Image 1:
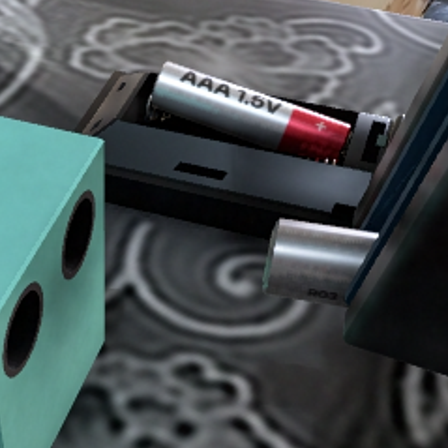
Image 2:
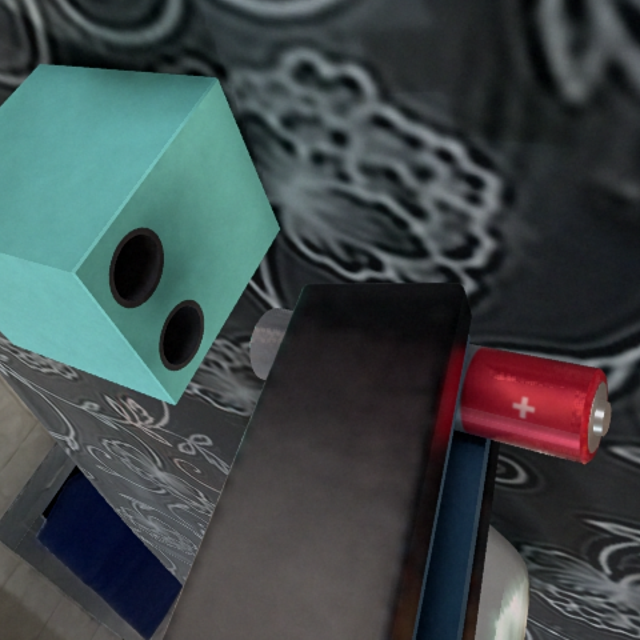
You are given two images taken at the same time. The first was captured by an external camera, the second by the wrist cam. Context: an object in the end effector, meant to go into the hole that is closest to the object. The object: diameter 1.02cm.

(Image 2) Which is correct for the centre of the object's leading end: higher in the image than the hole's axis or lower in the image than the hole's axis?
lower
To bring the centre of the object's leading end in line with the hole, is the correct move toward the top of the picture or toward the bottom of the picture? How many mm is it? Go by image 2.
up, 5.7 mm
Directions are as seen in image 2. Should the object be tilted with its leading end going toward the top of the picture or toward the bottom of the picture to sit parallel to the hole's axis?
up
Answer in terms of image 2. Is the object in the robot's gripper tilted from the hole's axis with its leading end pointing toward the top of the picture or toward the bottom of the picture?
down
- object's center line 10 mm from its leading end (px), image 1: [342, 267]
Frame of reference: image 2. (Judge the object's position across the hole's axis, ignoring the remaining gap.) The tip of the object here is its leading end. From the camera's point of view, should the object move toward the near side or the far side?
Toward the far side.
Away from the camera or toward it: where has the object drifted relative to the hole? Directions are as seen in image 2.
Toward it
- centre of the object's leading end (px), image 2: [268, 343]
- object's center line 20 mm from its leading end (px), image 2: [396, 372]
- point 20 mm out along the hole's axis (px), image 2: [238, 294]
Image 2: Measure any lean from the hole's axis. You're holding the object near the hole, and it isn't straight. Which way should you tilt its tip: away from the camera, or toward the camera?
toward
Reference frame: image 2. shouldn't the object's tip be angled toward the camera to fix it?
yes
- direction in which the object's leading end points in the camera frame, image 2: [-0.79, -0.11, 0.61]
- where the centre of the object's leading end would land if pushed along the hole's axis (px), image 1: [75, 208]
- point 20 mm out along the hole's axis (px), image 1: [208, 268]
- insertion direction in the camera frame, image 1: [-0.93, -0.28, 0.25]
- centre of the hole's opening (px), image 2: [137, 268]
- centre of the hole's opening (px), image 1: [78, 235]
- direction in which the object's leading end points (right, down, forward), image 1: [-0.97, -0.19, 0.18]
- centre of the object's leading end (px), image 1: [267, 255]
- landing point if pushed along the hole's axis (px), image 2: [120, 299]
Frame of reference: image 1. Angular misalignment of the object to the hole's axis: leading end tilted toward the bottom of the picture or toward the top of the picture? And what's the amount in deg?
down, 5°
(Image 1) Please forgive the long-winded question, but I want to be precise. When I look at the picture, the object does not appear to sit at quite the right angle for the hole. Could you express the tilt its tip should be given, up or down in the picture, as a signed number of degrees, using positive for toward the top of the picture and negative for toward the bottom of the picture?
+5°
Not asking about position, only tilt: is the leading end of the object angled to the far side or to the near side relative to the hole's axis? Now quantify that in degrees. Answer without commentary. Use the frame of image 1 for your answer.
near side, 5°
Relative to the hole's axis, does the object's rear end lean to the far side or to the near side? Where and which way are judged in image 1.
far side
